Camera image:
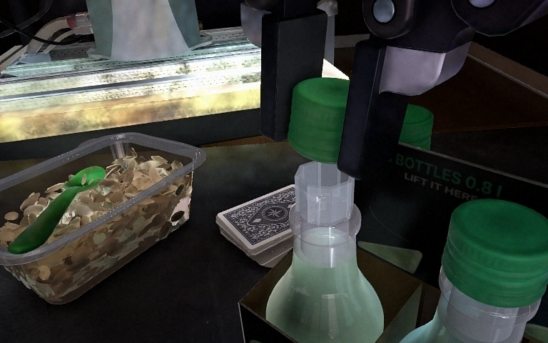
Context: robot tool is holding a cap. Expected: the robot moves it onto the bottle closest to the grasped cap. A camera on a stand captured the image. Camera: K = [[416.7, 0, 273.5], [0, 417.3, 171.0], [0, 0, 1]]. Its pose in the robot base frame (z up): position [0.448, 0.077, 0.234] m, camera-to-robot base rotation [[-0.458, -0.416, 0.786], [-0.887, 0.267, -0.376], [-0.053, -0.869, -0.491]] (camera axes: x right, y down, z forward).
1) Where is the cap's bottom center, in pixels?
[328, 145]
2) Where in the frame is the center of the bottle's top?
[325, 173]
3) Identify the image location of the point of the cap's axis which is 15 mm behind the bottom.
[334, 100]
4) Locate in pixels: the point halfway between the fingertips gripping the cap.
[326, 143]
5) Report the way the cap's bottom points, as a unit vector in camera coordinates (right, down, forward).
[-0.06, 0.84, 0.53]
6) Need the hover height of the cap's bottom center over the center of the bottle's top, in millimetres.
11.9 mm
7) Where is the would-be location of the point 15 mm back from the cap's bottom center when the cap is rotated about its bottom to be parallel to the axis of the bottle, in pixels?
[328, 99]
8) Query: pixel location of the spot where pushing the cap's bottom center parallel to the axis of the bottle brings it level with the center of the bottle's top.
[327, 178]
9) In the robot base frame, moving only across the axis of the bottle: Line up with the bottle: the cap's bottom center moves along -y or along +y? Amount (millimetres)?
-y, 1.1 mm
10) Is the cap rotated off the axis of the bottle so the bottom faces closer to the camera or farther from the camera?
Farther
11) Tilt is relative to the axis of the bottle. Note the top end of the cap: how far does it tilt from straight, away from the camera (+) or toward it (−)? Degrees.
-2°
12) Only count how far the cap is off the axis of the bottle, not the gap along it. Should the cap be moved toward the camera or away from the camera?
away from the camera
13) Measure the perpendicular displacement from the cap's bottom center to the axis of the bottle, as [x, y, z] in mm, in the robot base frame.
[3.2, -1.1, 0.0]
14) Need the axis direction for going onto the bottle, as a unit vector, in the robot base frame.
[0.00, 0.00, -1.00]
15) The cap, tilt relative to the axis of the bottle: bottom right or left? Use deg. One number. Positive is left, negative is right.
7
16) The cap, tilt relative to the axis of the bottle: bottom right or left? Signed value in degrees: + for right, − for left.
-7
